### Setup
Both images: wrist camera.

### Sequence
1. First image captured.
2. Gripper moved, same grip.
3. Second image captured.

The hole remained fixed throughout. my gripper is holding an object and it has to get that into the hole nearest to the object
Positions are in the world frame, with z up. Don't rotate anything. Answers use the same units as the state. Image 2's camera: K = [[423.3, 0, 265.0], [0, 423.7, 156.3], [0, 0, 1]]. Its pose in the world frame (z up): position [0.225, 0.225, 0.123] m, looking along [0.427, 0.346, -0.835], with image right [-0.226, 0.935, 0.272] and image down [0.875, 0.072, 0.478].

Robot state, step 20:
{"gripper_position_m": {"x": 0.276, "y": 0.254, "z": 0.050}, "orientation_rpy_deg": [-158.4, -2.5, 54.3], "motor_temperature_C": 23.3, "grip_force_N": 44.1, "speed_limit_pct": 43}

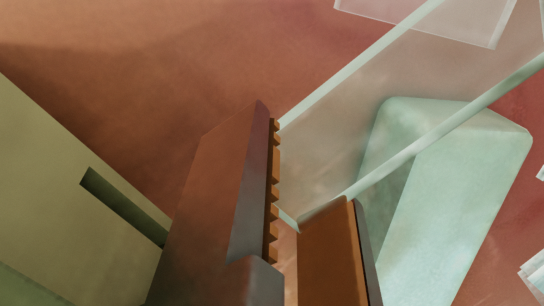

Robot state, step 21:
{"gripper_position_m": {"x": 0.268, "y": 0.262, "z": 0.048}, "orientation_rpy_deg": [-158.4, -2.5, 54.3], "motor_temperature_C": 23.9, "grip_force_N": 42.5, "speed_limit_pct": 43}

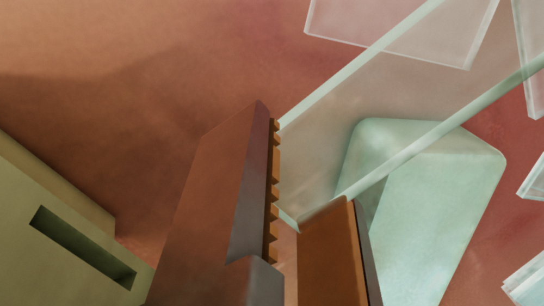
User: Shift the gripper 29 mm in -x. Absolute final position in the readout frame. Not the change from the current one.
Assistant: {"x": 0.239, "y": 0.262, "z": 0.048}
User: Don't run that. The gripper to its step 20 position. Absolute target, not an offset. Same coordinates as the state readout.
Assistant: {"x": 0.276, "y": 0.254, "z": 0.050}
